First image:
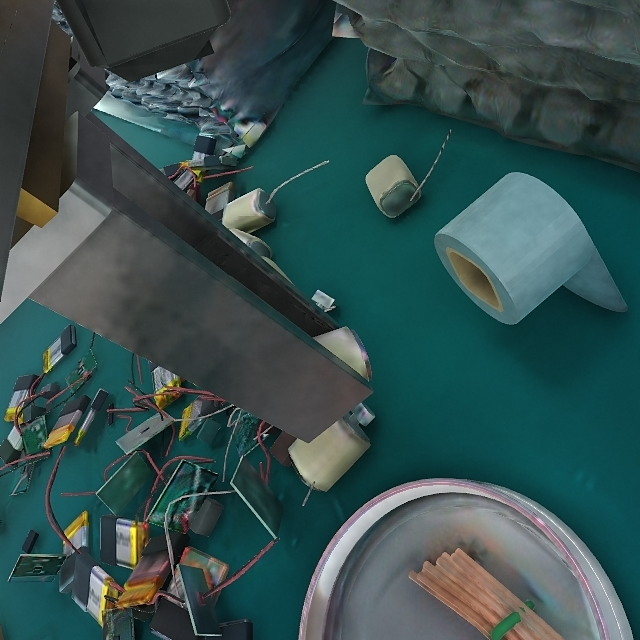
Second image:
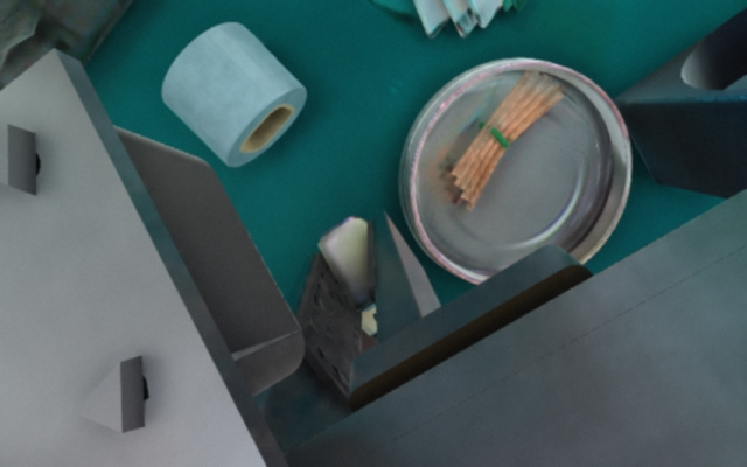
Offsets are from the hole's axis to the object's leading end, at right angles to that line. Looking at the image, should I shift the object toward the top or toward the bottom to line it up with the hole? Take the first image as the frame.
Shift it toward the bottom of the image.
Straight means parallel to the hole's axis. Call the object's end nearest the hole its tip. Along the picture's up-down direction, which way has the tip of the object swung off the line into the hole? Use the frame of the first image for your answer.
Downward
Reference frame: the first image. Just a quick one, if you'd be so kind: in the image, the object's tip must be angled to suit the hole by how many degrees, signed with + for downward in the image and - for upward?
-19.7°
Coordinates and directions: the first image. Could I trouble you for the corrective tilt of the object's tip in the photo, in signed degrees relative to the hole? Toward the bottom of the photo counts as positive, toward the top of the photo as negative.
-19.7°
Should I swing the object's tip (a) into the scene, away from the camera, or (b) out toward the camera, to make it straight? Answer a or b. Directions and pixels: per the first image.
b
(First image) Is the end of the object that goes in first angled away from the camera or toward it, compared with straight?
away
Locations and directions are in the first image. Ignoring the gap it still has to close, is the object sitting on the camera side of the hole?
No
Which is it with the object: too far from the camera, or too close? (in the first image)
Too far from the camera, 4.6 mm.
